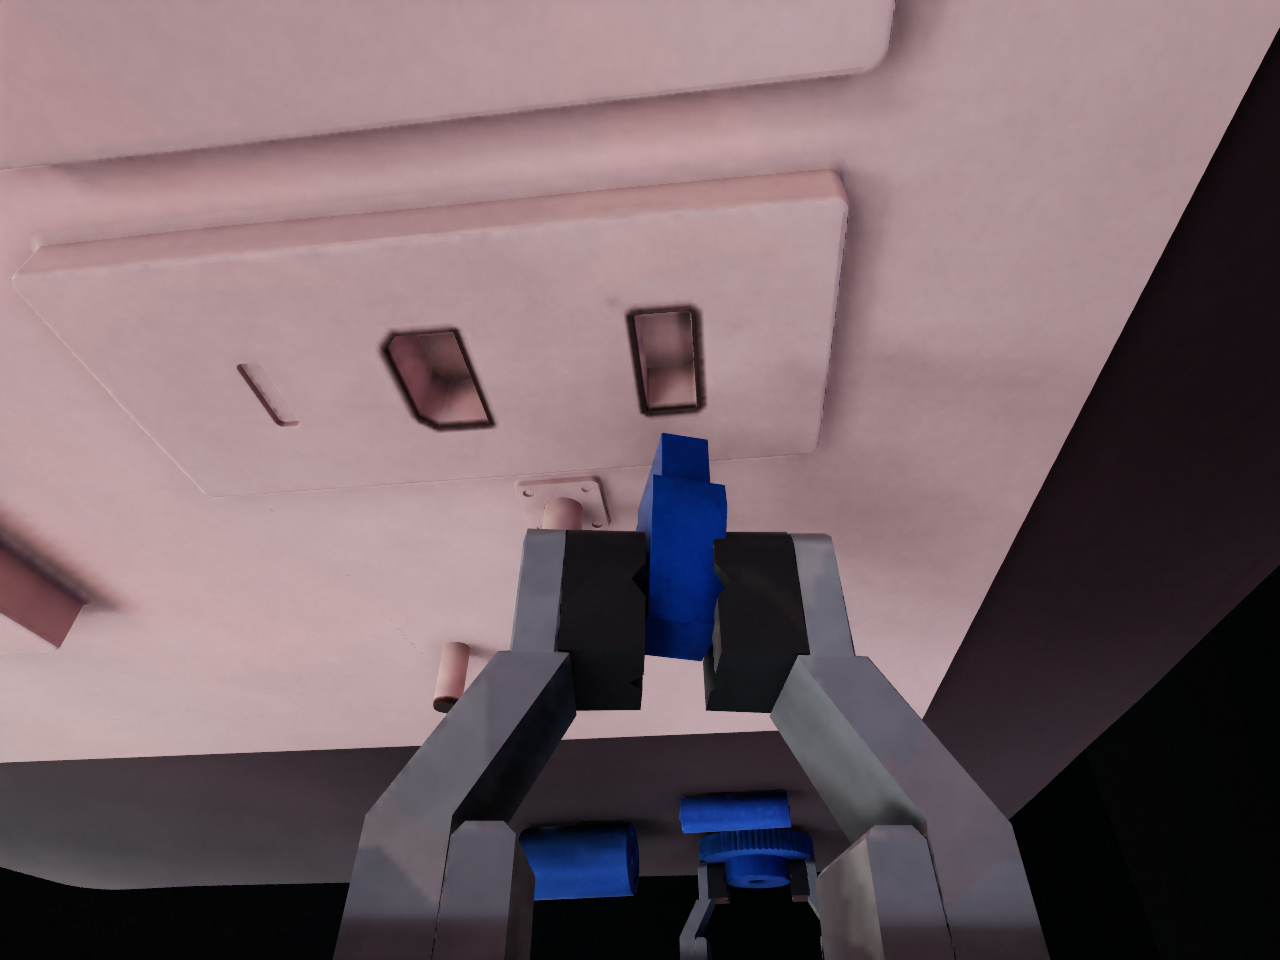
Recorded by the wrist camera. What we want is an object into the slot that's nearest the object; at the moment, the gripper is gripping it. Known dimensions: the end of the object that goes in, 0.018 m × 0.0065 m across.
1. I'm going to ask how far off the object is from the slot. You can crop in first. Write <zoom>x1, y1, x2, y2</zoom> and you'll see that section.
<zoom>450, 290, 920, 760</zoom>
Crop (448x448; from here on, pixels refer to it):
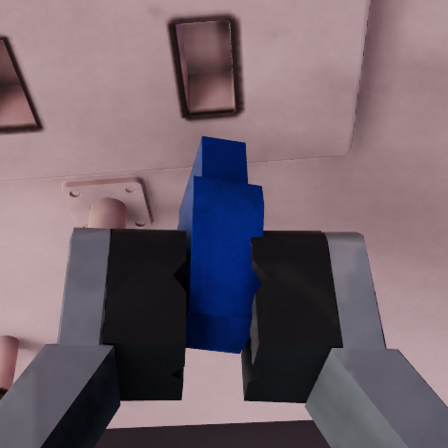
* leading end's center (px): (210,178)
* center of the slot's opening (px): (207,71)
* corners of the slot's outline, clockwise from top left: (174,24), (229,19), (236,112), (187,116)
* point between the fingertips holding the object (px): (213,244)
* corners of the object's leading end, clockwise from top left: (201,135), (246,141), (217,215), (178,211)
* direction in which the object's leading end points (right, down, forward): [0.01, -0.77, 0.64]
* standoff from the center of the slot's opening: 20 mm
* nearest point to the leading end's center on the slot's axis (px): (210,165)
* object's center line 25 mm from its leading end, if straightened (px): (216,330)
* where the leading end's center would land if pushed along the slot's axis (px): (206,85)
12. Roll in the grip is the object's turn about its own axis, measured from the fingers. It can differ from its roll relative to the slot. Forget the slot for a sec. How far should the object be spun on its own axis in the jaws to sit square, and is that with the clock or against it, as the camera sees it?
9.0 degrees against the clock
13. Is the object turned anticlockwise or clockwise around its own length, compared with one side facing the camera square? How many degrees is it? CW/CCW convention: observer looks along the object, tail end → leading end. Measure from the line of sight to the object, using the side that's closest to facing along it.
clockwise, 13.4°
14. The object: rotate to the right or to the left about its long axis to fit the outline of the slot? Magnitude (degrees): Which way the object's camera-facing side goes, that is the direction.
left, 16.9°
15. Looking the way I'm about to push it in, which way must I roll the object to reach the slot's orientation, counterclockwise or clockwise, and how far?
Counterclockwise, 16.9°.
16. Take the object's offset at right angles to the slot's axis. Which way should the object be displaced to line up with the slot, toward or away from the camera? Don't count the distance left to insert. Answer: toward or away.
toward
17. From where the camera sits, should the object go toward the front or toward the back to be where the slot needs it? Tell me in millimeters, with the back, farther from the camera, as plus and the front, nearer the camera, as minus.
-3 mm
